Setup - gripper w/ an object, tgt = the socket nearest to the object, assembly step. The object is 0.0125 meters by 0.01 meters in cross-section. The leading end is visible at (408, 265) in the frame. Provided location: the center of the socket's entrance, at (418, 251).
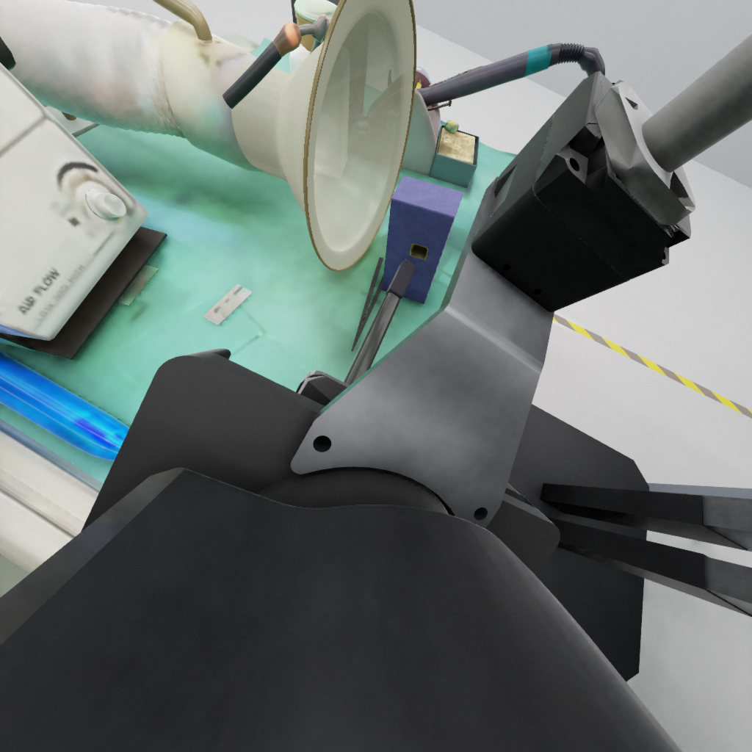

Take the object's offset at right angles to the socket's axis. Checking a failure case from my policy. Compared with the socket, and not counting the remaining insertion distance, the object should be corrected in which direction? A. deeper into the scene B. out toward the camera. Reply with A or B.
A
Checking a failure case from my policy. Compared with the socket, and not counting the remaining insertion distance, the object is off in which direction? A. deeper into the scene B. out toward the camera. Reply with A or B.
B
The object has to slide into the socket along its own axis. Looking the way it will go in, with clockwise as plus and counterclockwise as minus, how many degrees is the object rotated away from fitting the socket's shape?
+23.4°
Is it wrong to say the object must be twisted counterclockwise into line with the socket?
No
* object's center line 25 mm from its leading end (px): (399, 285)
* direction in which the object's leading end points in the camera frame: [0.37, -0.85, 0.38]
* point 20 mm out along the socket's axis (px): (412, 266)
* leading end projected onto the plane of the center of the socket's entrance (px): (416, 246)
